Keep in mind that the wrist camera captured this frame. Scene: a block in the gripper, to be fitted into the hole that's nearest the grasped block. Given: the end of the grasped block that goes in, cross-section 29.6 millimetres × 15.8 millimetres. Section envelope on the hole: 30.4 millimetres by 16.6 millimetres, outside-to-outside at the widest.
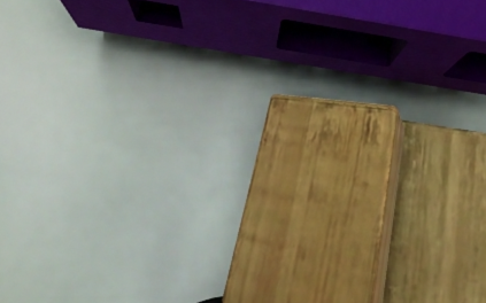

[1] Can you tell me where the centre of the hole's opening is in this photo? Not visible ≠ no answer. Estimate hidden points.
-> [339, 44]

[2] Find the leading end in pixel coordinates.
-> [339, 109]

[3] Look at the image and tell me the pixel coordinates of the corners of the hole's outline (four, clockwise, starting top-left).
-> [281, 18], [409, 40], [388, 67], [275, 48]

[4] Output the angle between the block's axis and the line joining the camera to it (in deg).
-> 73

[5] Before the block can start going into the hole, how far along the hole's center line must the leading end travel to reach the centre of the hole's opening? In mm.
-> 17 mm

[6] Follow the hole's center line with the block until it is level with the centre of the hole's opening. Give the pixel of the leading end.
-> [345, 46]

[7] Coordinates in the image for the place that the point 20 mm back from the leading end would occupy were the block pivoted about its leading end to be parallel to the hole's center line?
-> [330, 196]

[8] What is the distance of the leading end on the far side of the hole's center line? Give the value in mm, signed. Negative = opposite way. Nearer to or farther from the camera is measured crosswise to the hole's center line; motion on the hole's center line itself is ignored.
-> 0

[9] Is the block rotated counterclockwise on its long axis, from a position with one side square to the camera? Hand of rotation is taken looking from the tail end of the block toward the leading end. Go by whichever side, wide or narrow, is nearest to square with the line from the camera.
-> yes

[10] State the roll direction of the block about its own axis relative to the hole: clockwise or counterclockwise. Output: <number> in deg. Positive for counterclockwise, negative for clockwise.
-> 24

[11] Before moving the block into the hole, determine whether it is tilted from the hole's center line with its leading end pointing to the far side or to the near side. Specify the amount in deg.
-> 1 deg to the near side

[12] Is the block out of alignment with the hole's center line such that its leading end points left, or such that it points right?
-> right
